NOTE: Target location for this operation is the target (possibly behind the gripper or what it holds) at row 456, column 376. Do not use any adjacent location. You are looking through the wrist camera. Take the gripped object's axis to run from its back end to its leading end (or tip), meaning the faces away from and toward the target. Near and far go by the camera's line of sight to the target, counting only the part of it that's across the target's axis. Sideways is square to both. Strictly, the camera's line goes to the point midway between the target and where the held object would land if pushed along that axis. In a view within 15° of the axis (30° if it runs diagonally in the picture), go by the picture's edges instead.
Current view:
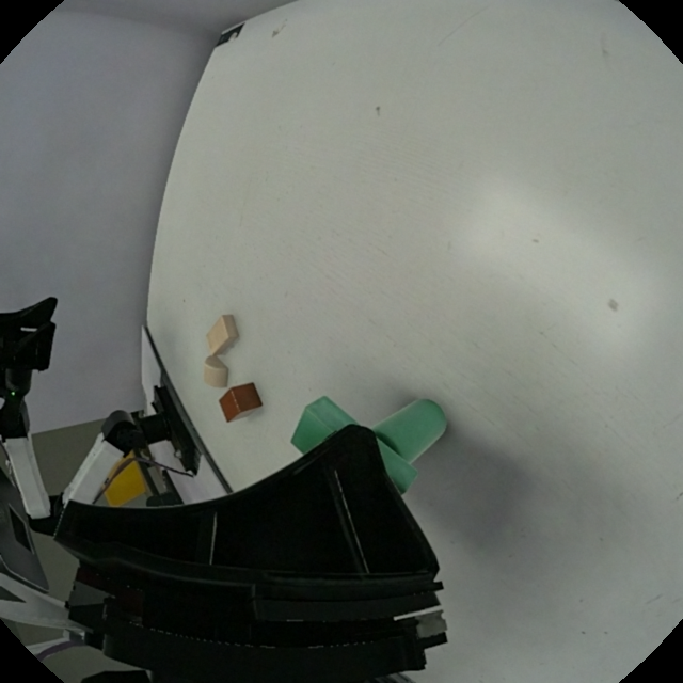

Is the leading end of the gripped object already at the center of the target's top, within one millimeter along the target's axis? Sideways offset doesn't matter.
no
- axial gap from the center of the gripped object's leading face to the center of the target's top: 9.5 mm
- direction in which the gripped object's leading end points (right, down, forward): [0.57, -0.24, 0.79]
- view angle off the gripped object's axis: 46 degrees
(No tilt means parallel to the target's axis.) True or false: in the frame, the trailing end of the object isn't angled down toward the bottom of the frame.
False
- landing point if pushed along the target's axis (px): [370, 442]
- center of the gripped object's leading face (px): [359, 449]
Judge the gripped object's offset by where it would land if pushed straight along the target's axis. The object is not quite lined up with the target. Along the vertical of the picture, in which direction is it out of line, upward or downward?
Upward
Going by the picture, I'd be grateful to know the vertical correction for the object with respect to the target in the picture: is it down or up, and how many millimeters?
Down, 8.1 mm
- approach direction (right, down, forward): [0.65, -0.13, 0.75]
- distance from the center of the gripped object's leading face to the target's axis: 8.2 mm
